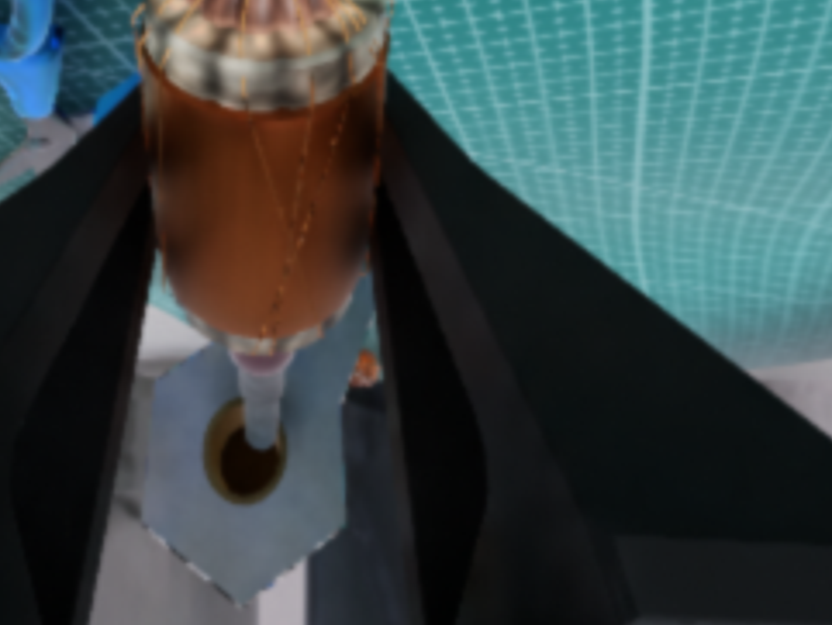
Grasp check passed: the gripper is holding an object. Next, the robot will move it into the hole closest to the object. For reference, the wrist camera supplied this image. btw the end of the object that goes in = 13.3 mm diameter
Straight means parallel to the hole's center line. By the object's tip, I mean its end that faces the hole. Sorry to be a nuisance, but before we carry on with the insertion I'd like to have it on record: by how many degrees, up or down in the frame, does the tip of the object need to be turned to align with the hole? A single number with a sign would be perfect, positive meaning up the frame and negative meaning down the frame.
+20°
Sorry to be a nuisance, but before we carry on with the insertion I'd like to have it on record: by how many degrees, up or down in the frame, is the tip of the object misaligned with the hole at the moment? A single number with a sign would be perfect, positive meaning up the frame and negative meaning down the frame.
-20°
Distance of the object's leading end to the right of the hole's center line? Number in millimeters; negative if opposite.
3.3
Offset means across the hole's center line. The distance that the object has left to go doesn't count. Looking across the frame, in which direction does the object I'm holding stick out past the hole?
To the right.
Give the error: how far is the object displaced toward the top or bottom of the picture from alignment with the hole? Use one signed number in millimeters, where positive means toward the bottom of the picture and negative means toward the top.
-2.0 mm
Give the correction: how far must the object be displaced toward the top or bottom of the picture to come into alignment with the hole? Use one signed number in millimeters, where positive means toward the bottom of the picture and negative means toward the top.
+2.0 mm
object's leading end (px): (261, 433)
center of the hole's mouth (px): (244, 449)
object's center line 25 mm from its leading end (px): (261, 360)
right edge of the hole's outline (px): (280, 448)
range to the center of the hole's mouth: 18.4 cm
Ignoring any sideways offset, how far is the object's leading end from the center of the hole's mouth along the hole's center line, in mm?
Hard to tell when looking along the axis: probably 1 to 20 mm. A side view would help.
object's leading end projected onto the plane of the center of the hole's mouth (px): (261, 436)
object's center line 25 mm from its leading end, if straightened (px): (259, 419)
